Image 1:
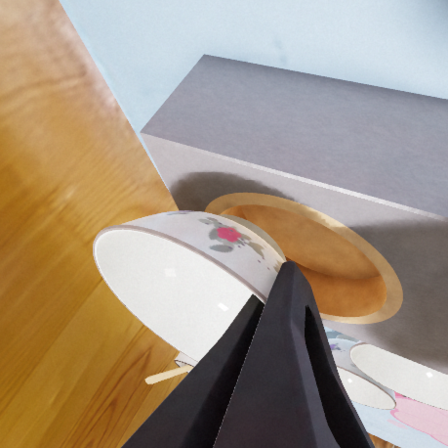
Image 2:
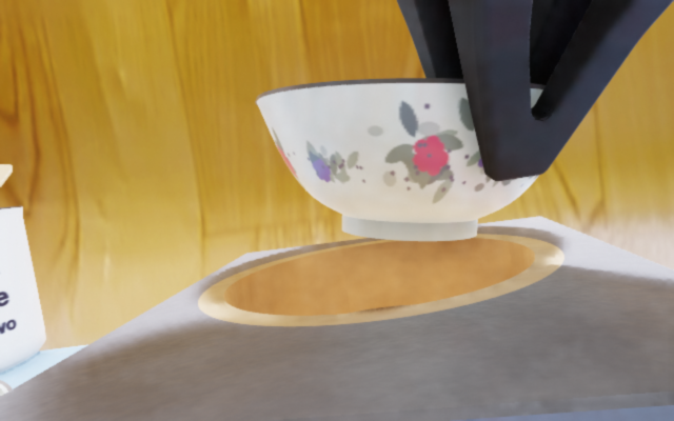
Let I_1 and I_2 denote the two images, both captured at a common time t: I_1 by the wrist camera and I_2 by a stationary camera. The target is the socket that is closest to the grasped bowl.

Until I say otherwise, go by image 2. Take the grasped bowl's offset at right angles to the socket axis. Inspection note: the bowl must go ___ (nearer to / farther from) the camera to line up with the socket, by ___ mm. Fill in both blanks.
Nearer to, 20.0 mm
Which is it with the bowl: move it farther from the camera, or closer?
Move it closer to the camera, 20.0 mm.
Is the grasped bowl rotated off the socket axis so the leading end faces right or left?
left
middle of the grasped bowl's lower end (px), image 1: [244, 251]
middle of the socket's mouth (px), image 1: [295, 268]
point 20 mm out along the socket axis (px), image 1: [275, 307]
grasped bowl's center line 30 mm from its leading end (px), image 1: [206, 306]
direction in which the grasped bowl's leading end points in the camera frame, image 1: [0.46, -0.73, 0.51]
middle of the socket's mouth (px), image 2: [375, 267]
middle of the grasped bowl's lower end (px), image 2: [408, 230]
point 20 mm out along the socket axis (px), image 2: [364, 191]
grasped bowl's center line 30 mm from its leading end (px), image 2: [411, 129]
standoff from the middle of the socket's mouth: 5.6 mm
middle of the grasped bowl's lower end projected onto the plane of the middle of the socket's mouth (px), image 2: [410, 249]
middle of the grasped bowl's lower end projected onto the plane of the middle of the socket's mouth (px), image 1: [250, 241]
